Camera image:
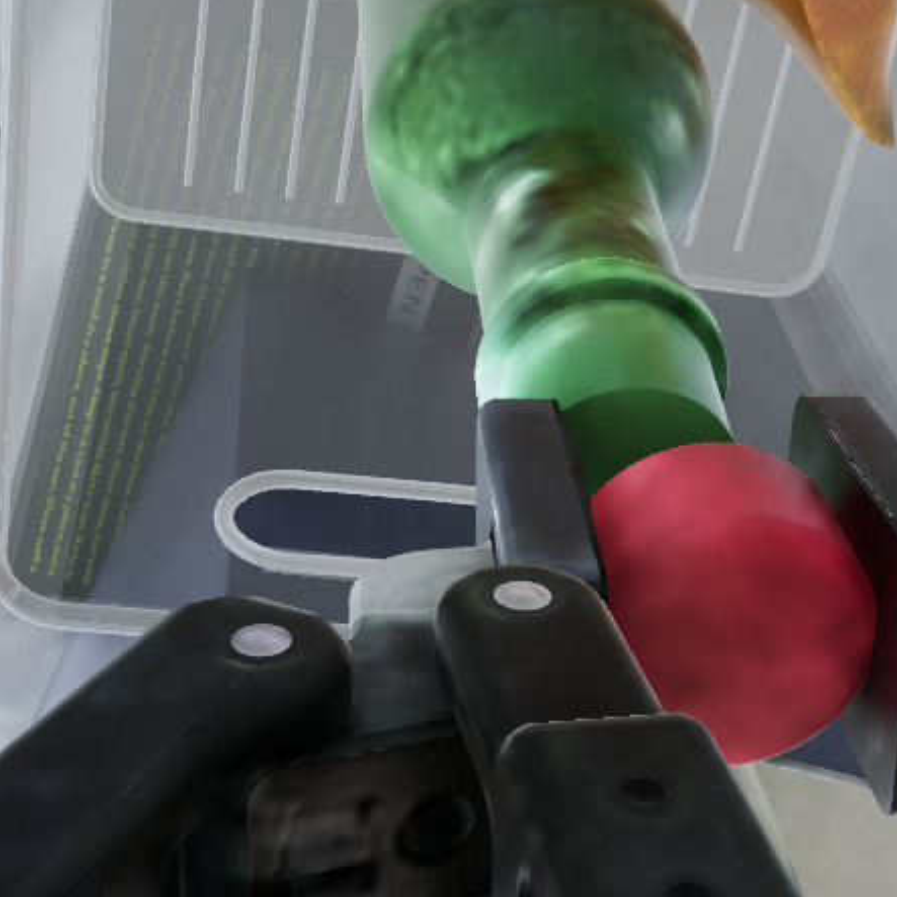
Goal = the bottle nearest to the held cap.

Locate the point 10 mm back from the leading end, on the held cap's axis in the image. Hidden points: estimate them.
(723, 627)
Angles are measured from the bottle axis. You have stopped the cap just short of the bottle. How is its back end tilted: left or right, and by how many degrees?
Right, 3°
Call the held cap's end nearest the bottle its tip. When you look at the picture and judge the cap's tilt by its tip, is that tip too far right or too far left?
The tip is too far left.
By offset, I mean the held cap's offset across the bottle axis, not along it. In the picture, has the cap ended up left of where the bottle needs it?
No
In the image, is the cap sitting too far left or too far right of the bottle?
Right
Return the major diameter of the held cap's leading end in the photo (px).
283 px
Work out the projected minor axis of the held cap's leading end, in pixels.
231 px
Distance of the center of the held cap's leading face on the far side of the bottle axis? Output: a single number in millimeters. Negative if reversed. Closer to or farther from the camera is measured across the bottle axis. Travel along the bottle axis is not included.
-1.0
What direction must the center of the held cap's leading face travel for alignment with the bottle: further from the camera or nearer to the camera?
further
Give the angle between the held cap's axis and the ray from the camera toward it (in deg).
33°
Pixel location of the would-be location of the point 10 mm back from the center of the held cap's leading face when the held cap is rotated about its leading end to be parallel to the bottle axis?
(719, 635)
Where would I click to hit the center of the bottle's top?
(628, 484)
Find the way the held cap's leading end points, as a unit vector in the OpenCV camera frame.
[-0.02, -0.44, 0.90]
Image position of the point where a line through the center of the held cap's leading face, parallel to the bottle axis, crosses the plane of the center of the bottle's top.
(668, 465)
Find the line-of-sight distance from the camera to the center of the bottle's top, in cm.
17.4 cm
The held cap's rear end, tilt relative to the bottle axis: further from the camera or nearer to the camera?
nearer
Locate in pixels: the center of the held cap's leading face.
(698, 564)
